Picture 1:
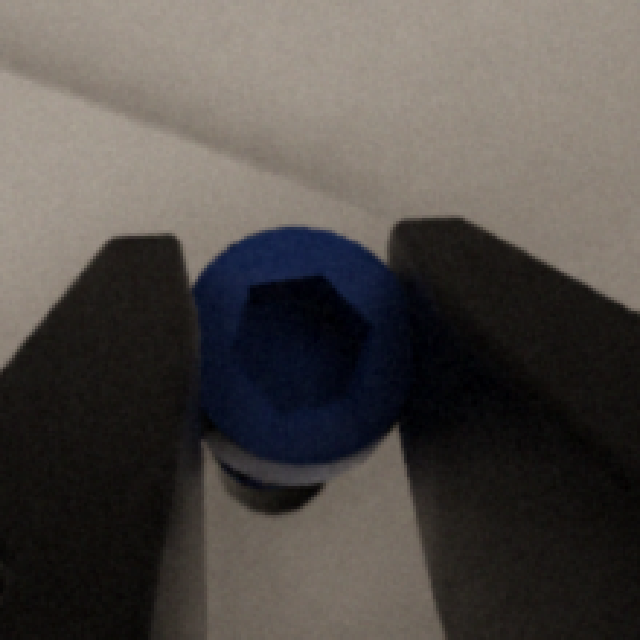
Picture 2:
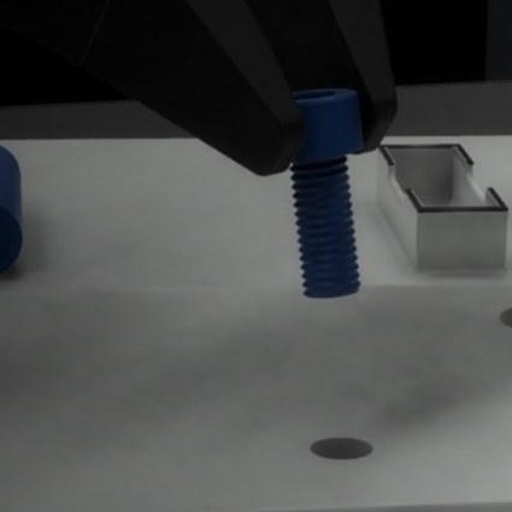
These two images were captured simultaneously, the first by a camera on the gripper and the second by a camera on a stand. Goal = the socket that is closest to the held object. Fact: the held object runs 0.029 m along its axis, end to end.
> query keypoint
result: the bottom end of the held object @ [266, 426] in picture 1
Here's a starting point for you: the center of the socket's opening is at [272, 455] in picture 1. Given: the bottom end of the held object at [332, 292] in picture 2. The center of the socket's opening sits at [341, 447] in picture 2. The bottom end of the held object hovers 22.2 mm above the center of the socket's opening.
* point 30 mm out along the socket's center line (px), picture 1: [273, 326]
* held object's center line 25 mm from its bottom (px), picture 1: [295, 354]
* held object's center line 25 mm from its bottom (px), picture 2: [314, 120]
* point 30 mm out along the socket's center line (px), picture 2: [345, 248]
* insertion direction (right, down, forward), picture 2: [-0.04, 0.95, 0.30]
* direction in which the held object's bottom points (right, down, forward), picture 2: [0.08, 0.97, 0.24]
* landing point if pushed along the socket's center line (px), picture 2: [329, 438]
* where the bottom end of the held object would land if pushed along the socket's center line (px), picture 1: [266, 510]

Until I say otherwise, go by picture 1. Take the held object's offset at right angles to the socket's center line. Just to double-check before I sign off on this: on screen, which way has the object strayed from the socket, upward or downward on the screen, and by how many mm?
Downward, 4.3 mm

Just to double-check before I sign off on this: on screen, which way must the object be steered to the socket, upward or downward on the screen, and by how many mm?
Upward, 4.3 mm

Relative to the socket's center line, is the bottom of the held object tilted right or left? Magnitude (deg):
left, 3.3°

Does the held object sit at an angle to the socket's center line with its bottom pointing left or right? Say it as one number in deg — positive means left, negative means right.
+3.3

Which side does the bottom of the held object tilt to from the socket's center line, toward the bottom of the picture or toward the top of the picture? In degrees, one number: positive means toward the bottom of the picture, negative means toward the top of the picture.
-7.6

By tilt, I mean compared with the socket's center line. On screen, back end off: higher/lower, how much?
Lower, 7.6°
